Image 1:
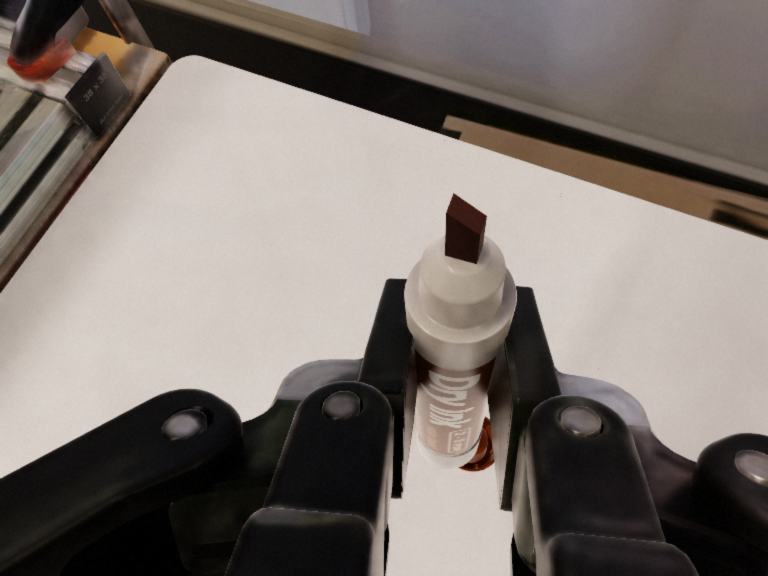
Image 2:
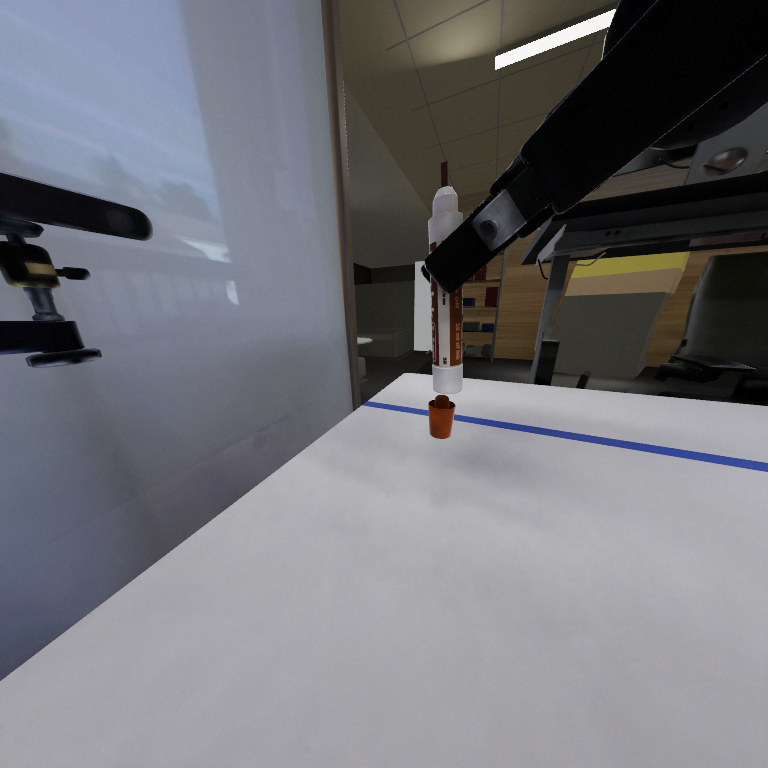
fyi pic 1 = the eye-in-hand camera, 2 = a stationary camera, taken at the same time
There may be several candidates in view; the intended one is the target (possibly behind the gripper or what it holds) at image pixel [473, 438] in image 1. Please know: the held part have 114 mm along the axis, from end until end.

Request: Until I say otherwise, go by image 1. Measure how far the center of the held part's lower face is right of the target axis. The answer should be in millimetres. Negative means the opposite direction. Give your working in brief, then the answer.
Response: Leading end at (447, 437), target at (473, 438)
Gap along the axis ≈ 7.8 mm
Pushed straight on, it lands at (446, 441)
Its miss has a component of 26.3 px left
Scale that way ≈ 3.34 px/mm
Offset = 26.3 / 3.34 = 7.9 mm
So: -7.9
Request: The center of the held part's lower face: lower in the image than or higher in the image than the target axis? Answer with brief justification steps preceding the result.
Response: Leading end at (447, 437), target at (473, 438)
Gap along the axis ≈ 7.8 mm
Pushed straight on, it lands at (446, 441)
Its miss has a component of 3.0 px down in the image
Scale that way ≈ 3.39 px/mm
Offset = 3.0 / 3.39 = 0.9 mm
So: Lower
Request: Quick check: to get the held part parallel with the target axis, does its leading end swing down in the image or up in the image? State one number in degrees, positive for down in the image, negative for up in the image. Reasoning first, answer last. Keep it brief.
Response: Leading end at (447, 437)
50 mm back along its center line: (452, 381)
If it were straight, that would be at (452, 399)
The difference has a component of 17.8 px up in the image
At about 4.62 px/mm, that's 17.8 / 4.62 = 3.9 mm
Its upper end leans asin(3.9 / 50) = 4° that way, so its leading end points down in the image
So: -4
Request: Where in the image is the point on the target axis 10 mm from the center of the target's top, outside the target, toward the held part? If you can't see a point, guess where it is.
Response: (475, 432)
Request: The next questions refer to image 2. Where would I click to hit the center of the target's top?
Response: (442, 396)
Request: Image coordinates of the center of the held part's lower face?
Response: (447, 389)
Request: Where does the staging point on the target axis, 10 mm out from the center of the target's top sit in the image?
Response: (443, 382)
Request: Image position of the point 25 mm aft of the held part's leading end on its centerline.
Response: (447, 349)
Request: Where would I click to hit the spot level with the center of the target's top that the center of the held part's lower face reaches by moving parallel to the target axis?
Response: (446, 400)
